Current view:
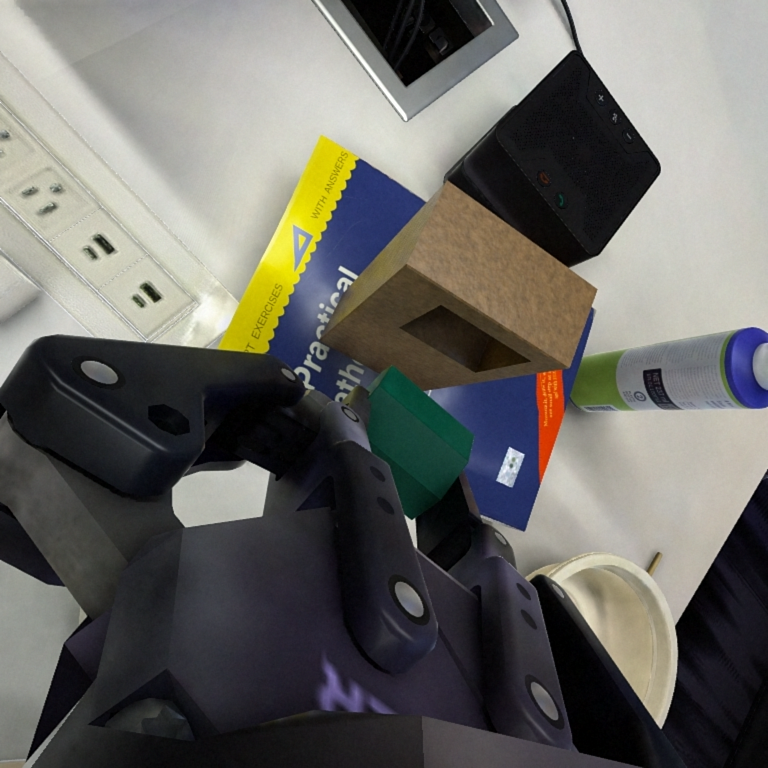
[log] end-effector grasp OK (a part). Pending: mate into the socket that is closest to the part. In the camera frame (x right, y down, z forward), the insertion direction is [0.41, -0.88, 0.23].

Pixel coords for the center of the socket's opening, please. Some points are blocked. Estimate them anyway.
(460, 343)
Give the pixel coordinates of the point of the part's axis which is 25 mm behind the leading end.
(386, 454)
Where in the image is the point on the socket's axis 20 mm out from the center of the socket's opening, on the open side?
(441, 387)
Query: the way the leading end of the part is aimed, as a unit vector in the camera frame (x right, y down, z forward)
[0.62, -0.76, 0.20]
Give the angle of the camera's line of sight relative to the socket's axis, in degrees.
68.2°
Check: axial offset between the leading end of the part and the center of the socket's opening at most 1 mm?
no
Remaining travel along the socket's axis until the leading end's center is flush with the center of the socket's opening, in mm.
29 mm
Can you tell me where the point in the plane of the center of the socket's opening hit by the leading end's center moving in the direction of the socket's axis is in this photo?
(456, 335)
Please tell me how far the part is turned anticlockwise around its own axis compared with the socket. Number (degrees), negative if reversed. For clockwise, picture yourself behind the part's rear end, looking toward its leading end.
7.7
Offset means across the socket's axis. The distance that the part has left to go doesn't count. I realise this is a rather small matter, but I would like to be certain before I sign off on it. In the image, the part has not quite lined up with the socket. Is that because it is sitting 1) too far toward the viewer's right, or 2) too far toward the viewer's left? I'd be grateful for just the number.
2
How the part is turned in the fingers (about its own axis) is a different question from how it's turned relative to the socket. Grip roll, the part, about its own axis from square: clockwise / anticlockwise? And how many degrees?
anticlockwise, 3.2°
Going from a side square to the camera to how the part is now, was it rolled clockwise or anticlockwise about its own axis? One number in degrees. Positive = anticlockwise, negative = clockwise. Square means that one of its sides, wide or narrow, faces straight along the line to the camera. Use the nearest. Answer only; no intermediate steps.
-11.2
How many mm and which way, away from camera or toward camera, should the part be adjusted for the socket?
6 mm away from the camera.
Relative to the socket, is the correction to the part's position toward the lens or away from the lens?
Away from the lens
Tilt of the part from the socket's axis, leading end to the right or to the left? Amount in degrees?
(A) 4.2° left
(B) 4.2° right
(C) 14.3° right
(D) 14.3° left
C
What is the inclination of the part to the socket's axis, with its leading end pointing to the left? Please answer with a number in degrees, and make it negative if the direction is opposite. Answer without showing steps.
-14.3
